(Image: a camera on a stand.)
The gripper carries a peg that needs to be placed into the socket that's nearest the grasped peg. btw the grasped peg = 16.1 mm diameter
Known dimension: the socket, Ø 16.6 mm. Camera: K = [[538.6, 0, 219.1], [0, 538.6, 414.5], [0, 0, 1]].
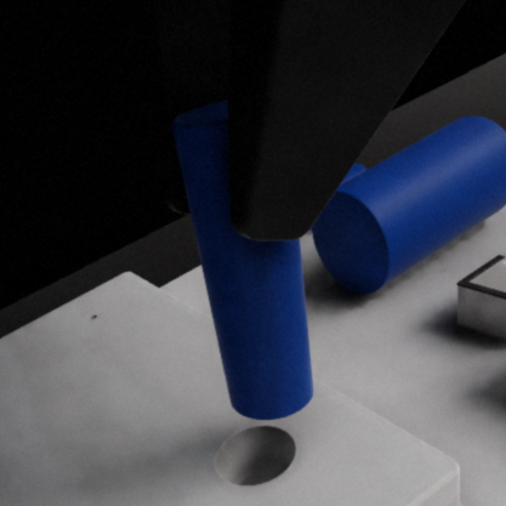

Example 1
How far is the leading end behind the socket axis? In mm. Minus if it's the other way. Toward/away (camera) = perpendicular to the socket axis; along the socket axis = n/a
+1
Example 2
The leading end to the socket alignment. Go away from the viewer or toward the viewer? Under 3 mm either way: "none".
none
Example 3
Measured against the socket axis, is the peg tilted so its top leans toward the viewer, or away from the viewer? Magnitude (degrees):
away, 1°
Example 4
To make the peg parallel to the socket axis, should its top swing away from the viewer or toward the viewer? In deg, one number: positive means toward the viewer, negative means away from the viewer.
+1
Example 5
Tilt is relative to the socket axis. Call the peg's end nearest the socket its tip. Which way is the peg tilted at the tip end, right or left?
Left
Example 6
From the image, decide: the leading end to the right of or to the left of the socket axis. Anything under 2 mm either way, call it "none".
right
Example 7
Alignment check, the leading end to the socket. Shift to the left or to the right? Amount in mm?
left, 7 mm
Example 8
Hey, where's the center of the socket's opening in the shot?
x=254, y=453
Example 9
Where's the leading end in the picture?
x=271, y=395
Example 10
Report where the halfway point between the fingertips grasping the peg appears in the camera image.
x=239, y=226
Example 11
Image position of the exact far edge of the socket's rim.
x=247, y=428
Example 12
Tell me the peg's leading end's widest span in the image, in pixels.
84 px
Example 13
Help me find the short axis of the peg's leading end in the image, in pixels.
49 px
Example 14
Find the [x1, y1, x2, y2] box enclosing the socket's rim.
[215, 426, 294, 484]
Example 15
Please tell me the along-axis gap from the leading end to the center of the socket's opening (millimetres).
12 mm
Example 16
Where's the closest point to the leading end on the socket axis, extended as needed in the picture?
x=239, y=409
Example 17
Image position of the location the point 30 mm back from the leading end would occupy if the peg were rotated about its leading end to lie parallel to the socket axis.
x=231, y=252
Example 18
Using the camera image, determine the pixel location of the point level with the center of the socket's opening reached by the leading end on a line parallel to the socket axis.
x=284, y=440
